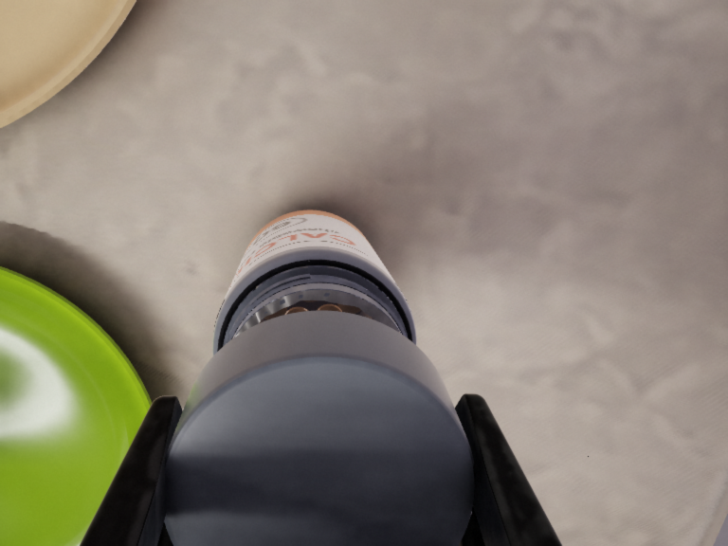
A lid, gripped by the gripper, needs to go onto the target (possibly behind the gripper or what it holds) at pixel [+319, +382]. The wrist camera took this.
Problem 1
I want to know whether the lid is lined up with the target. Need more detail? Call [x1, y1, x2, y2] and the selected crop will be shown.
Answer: [110, 126, 530, 546]
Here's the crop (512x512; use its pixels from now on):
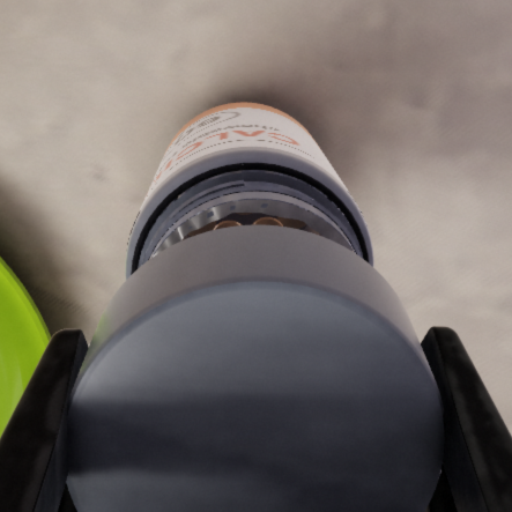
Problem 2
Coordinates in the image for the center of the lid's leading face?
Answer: (256, 379)
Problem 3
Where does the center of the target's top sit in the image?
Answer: (255, 312)
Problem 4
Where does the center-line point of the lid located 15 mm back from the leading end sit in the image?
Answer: (257, 442)
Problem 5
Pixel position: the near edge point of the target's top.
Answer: (246, 198)
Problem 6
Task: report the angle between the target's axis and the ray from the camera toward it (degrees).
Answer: 22°
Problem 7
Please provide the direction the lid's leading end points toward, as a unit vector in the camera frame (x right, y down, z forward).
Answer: [-0.07, -0.29, 0.95]
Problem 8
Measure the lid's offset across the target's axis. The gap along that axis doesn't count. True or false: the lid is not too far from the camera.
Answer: False
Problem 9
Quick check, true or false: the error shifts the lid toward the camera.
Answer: False
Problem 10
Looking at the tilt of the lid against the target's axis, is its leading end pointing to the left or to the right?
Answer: right
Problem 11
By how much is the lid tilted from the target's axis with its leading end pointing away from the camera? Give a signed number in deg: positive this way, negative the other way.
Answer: -4
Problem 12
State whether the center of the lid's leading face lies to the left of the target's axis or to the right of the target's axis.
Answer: left
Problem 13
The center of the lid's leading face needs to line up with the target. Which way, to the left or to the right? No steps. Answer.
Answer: right
